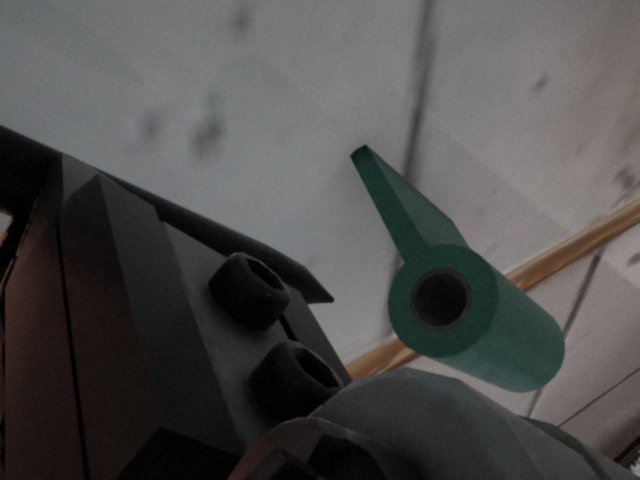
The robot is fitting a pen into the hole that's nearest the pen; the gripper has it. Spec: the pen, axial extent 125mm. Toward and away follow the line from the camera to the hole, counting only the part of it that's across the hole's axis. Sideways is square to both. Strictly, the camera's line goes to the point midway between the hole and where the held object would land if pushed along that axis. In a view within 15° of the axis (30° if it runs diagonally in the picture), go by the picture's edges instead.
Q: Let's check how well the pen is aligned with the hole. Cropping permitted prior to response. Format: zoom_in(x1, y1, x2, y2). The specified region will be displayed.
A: zoom_in(190, 110, 500, 420)
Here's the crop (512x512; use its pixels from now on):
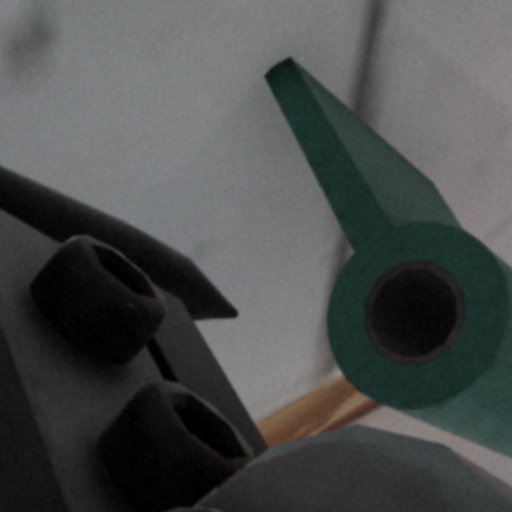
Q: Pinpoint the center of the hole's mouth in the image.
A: x=413, y=312
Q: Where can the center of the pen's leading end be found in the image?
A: x=234, y=314
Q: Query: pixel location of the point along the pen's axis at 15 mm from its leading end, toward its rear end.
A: x=160, y=284
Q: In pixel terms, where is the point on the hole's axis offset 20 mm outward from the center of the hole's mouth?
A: x=351, y=274
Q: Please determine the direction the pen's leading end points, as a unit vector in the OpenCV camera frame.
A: [0.53, 0.27, 0.80]
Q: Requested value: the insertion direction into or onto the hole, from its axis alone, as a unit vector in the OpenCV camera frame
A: [0.50, 0.29, 0.82]
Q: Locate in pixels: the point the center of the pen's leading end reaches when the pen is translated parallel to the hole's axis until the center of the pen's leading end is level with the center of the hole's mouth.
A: x=341, y=363
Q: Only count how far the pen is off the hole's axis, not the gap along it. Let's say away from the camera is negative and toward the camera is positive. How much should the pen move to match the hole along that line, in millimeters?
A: +5.8 mm
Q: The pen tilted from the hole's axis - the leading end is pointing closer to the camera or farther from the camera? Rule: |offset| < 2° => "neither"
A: neither
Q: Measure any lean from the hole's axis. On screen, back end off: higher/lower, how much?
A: Lower, 2°
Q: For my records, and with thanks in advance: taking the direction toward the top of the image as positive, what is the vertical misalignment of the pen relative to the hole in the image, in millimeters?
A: -10.4 mm
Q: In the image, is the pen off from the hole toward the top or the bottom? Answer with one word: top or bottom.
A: bottom
